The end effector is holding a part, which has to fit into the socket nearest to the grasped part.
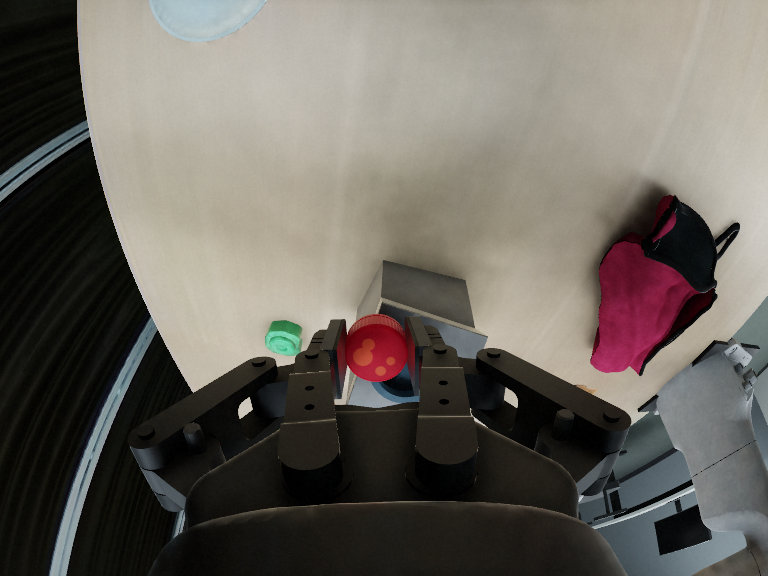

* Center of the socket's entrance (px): x=406, y=368
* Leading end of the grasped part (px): x=376, y=342
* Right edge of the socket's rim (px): x=437, y=361
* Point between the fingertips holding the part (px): x=376, y=342
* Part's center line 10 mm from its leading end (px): x=376, y=350
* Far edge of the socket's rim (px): x=412, y=396
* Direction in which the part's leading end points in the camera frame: [-0.04, -0.21, 0.98]
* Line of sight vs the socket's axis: 18.3°
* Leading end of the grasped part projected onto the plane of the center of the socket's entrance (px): x=376, y=340
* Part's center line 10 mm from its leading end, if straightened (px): x=376, y=347
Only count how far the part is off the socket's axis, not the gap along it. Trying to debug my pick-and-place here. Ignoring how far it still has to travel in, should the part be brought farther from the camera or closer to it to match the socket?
Farther
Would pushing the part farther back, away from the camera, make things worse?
No
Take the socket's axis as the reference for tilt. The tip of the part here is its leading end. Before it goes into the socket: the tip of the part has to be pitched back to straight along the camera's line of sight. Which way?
Away from the lens
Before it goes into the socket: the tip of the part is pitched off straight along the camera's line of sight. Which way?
Toward the lens
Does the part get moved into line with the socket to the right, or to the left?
right
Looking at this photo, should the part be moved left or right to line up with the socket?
It should be moved right.
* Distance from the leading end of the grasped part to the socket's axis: 22 mm
